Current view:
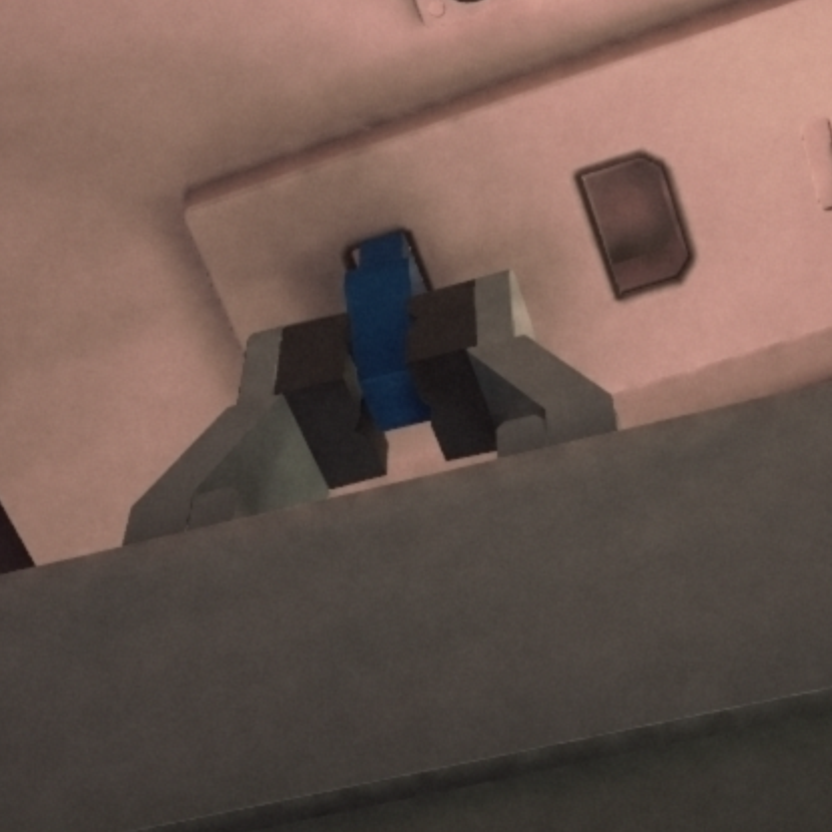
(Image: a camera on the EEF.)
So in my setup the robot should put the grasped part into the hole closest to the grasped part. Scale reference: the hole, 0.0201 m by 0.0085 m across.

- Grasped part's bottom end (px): (401, 283)
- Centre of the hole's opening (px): (400, 302)
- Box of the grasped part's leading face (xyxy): [360, 230, 441, 334]
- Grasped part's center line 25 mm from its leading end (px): (400, 395)
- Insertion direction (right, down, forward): [-0.05, -0.41, 0.91]
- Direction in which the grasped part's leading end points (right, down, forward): [-0.04, -0.61, 0.79]
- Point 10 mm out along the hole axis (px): (400, 330)
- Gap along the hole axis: 0.27 cm
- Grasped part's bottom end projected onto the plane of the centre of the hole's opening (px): (401, 276)
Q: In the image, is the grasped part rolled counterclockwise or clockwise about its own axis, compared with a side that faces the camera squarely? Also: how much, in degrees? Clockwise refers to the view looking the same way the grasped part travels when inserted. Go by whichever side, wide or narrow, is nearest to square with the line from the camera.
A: Counterclockwise, 19.9°
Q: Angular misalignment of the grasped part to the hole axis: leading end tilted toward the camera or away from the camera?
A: Toward
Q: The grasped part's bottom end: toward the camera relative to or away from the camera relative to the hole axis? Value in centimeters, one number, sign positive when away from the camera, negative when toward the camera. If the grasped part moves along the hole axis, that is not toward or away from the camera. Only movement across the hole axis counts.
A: -0.41
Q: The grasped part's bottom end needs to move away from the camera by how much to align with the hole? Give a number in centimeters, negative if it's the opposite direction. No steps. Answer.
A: +0.41
